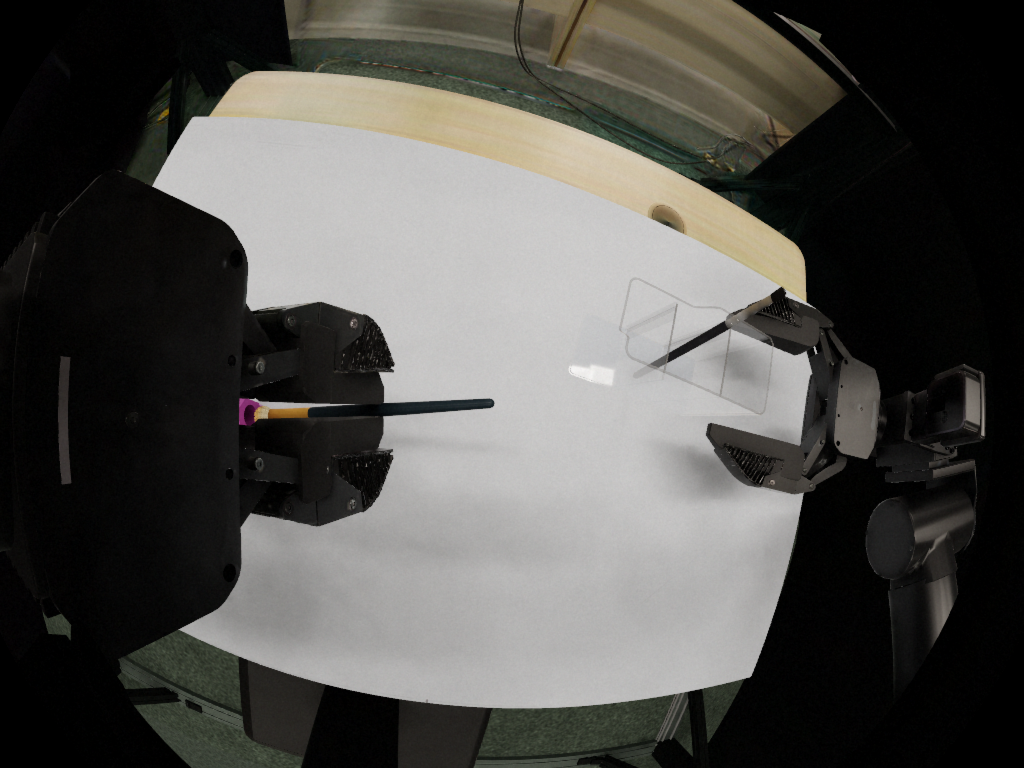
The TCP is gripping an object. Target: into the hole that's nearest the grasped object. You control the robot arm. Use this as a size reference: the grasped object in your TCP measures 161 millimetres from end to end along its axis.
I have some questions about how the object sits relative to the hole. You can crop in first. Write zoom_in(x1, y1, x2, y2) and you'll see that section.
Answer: zoom_in(230, 360, 330, 460)
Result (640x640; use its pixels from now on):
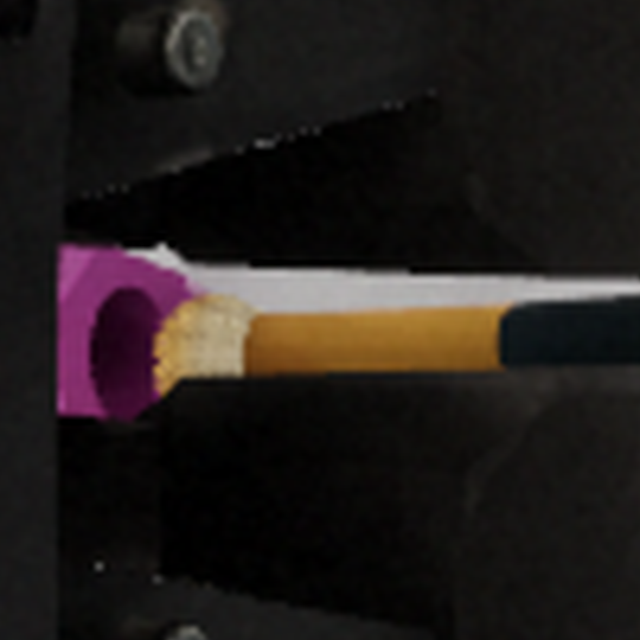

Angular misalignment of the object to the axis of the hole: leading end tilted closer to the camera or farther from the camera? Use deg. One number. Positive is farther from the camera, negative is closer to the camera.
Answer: 0

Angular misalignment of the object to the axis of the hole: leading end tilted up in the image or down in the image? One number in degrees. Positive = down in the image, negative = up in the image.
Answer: 0

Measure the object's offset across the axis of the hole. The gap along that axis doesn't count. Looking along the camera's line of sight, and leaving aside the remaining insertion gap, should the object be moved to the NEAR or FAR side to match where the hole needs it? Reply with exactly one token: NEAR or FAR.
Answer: NEAR

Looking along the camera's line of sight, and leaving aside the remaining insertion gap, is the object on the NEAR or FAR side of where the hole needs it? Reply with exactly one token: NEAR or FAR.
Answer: FAR

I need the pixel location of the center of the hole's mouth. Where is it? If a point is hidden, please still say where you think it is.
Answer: [129, 356]

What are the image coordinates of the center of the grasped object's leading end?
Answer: [169, 358]

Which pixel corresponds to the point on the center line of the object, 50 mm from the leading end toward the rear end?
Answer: [510, 342]

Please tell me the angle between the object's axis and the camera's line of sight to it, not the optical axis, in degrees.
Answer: 40°

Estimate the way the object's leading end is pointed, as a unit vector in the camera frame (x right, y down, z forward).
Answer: [-0.97, 0.07, 0.22]

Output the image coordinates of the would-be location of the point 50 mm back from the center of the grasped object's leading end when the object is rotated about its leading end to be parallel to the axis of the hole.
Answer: [507, 340]

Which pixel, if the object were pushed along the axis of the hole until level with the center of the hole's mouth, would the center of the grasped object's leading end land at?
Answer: [155, 359]
